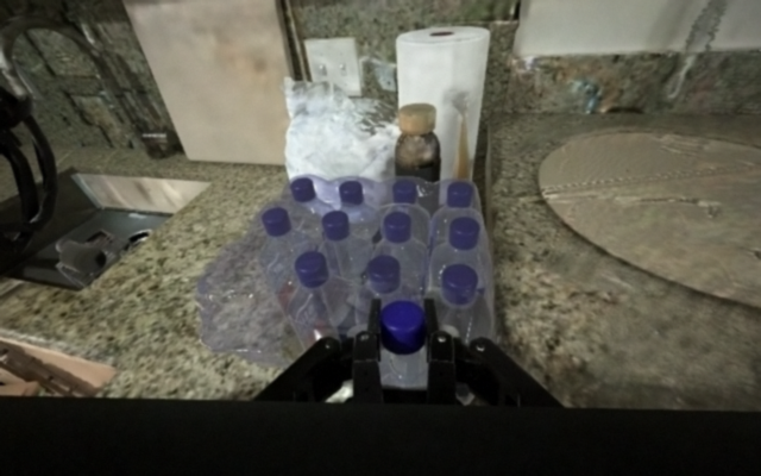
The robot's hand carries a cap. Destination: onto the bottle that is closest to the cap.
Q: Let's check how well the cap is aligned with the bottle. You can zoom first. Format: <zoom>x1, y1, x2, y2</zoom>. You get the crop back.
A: <zoom>330, 280, 450, 400</zoom>
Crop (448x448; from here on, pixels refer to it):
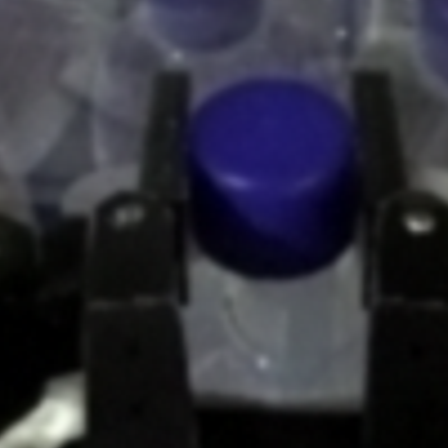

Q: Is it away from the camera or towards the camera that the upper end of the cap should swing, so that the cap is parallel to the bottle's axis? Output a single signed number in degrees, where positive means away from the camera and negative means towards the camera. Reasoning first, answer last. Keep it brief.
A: If it were straight, the cap would be seen about 31° from end-on
It's seen about 46° from end-on
Its upper end leans 46 - 31 = 15° away from the camera, so its bottom points towards the camera
Final answer: -15

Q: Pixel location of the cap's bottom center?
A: (274, 216)

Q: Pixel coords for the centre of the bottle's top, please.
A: (291, 250)

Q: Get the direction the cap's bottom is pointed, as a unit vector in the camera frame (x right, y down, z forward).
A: [0.08, 0.90, 0.44]

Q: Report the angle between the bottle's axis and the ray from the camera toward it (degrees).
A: 30°

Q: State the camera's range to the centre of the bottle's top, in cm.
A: 21.5 cm

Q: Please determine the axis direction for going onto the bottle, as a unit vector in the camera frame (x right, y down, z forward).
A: [0.08, 0.75, 0.65]

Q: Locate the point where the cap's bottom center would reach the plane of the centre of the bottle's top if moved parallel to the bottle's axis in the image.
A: (275, 241)
